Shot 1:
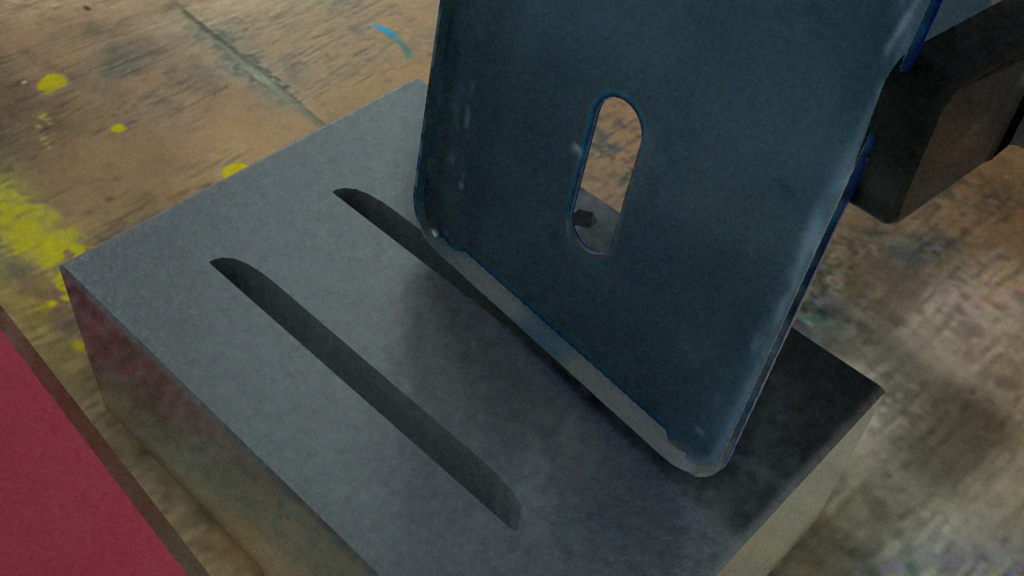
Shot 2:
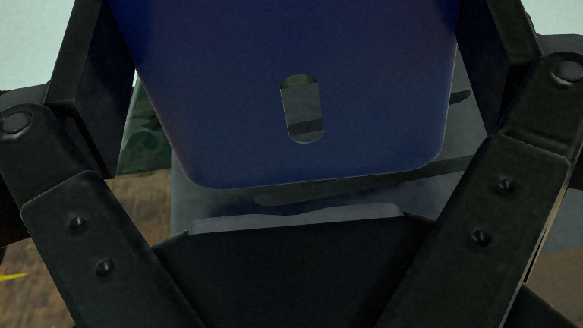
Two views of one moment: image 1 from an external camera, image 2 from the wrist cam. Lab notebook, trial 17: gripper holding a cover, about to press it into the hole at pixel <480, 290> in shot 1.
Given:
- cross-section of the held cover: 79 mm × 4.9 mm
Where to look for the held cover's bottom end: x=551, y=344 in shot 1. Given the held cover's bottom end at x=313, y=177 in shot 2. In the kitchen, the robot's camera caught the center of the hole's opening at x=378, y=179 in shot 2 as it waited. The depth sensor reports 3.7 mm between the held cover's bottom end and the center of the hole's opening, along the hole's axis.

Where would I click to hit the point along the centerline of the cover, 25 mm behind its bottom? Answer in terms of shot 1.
x=581, y=234
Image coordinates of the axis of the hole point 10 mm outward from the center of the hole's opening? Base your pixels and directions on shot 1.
x=483, y=253
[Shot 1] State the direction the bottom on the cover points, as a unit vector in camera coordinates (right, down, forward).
[-0.17, 0.75, 0.64]
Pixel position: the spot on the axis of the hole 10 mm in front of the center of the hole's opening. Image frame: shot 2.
x=377, y=157
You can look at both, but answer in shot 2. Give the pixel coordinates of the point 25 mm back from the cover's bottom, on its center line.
x=306, y=128
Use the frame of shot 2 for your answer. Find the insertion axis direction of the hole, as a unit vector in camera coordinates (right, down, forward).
[0.14, 0.68, 0.72]
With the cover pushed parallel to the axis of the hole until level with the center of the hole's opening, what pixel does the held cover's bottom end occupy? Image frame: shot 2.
x=315, y=185
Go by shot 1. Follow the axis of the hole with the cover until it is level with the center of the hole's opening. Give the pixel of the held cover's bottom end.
x=549, y=357
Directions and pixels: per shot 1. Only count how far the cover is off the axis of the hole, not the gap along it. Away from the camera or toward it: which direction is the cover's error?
Toward the camera.
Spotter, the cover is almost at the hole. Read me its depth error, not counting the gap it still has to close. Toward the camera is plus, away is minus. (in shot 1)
+14 mm
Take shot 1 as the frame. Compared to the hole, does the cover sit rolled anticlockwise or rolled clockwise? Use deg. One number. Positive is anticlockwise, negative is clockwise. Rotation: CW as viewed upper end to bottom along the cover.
-6
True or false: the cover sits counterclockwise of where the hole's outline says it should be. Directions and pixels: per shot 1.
False.
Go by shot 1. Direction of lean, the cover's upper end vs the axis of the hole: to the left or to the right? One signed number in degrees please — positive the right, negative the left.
5
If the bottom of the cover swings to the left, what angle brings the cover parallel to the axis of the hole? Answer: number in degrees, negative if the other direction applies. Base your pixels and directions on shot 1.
-5
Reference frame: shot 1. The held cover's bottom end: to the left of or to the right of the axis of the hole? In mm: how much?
14 mm right
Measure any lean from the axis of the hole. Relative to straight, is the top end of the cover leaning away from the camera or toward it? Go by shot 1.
It leans 7 degrees away from the camera.
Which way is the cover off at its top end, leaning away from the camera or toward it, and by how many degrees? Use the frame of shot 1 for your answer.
Away from the camera, 7°
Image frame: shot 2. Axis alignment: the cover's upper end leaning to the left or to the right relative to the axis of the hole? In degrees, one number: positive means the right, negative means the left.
1
